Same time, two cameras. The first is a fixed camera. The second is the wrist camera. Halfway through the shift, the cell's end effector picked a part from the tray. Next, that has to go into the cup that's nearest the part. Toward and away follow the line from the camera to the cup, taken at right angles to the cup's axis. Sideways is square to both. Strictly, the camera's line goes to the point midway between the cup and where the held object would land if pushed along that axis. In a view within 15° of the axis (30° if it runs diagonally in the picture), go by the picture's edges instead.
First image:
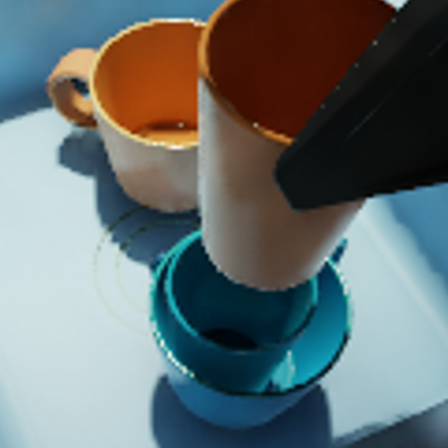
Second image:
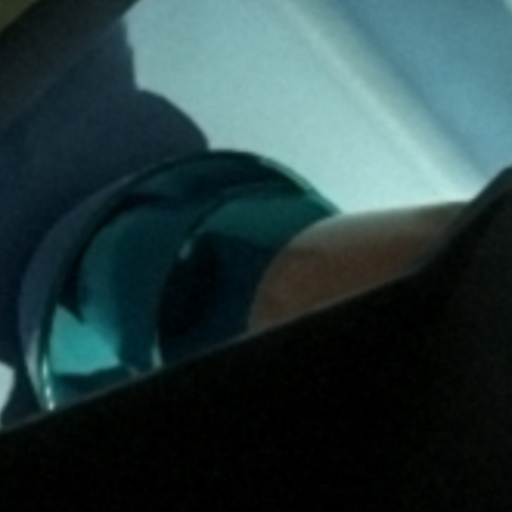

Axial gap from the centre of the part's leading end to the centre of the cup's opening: 25.8 mm
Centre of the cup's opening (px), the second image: [271, 309]
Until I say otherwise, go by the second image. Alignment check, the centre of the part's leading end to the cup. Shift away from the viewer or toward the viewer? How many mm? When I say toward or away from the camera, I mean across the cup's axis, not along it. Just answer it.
3.5 mm away
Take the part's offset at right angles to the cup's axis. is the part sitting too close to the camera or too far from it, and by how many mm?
too close to the camera, 3.5 mm
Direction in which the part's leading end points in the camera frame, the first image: [-0.03, 0.42, 0.91]
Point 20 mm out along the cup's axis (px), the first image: [252, 241]
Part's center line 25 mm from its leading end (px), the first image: [286, 165]
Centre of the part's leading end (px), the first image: [265, 237]
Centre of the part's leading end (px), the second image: [343, 324]
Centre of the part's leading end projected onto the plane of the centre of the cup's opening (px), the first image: [250, 294]
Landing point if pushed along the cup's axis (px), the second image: [254, 300]
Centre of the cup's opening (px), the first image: [242, 285]
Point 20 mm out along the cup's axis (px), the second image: [339, 328]
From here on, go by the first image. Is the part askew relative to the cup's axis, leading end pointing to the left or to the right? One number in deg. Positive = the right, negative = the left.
-1.0
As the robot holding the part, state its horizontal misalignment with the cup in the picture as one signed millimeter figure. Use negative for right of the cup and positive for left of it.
-2.8 mm
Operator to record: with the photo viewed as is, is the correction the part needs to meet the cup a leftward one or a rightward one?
Leftward
